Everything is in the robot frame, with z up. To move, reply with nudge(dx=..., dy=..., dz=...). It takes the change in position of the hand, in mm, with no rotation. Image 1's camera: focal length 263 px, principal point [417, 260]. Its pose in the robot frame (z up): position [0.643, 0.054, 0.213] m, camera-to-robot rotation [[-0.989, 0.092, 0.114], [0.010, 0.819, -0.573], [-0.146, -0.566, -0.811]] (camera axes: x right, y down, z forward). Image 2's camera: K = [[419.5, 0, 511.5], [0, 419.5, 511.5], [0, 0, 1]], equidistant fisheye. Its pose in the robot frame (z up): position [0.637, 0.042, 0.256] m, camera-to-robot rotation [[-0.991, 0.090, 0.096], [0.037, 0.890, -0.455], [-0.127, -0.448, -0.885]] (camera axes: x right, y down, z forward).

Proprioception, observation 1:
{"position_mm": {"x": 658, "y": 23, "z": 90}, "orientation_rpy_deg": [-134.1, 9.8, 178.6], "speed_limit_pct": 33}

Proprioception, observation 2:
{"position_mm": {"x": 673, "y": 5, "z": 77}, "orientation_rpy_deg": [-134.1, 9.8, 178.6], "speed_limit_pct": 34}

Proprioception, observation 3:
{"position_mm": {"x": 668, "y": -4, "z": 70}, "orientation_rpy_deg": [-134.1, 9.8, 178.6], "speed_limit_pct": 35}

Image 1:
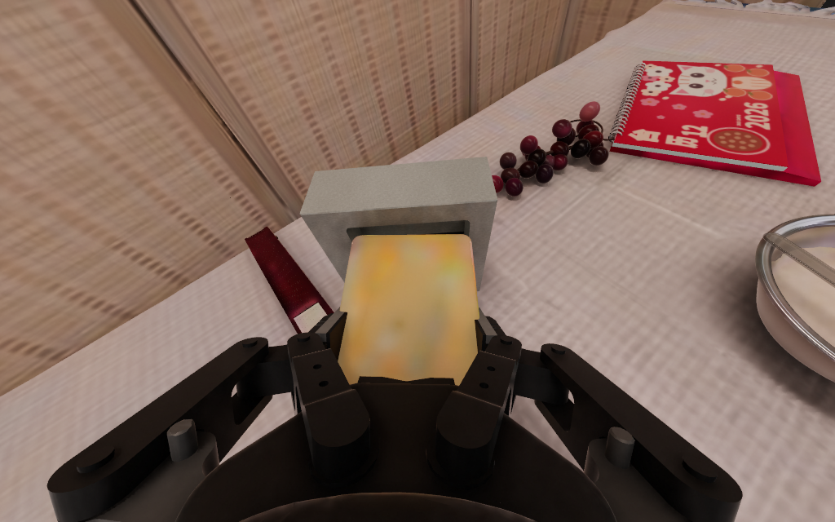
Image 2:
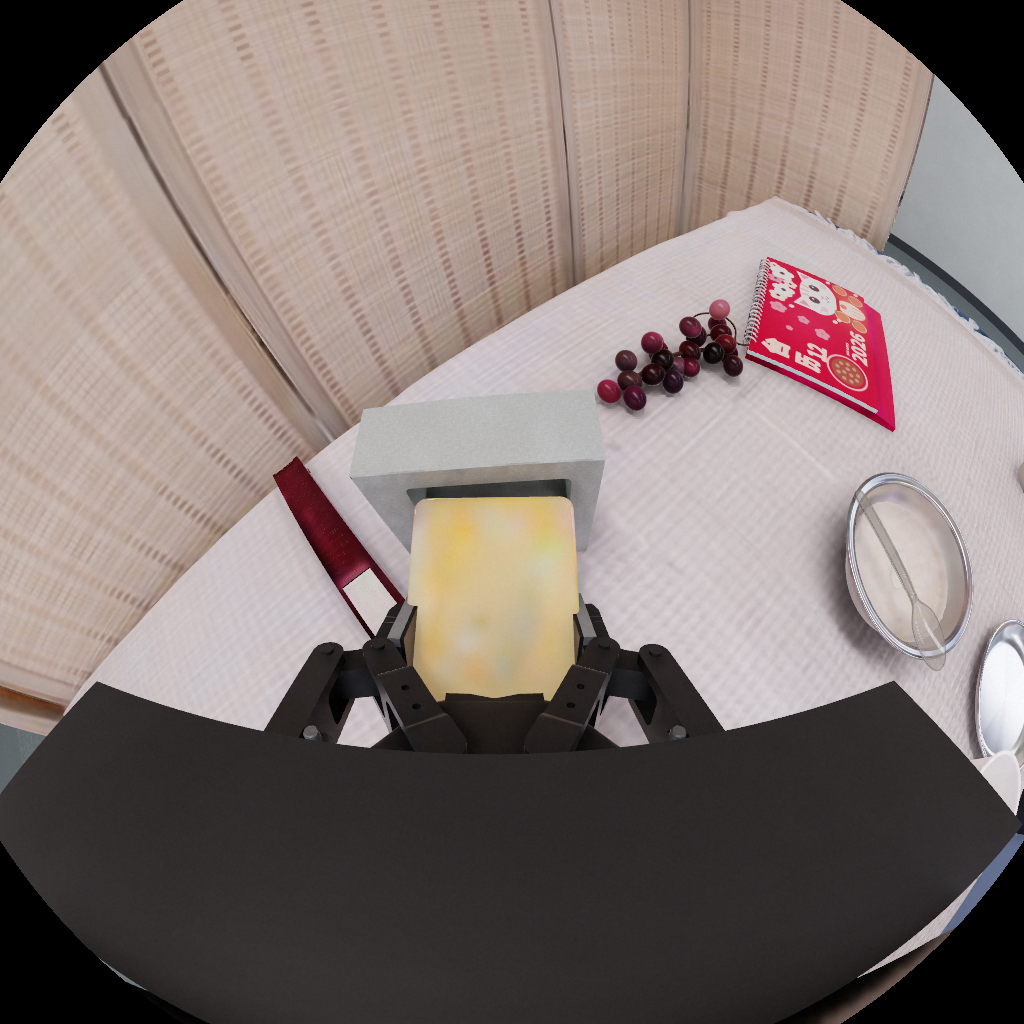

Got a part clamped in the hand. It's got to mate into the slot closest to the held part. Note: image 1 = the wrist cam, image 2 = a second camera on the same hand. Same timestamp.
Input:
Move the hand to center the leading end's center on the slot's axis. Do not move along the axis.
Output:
nudge(dx=2, dy=0, dz=1)
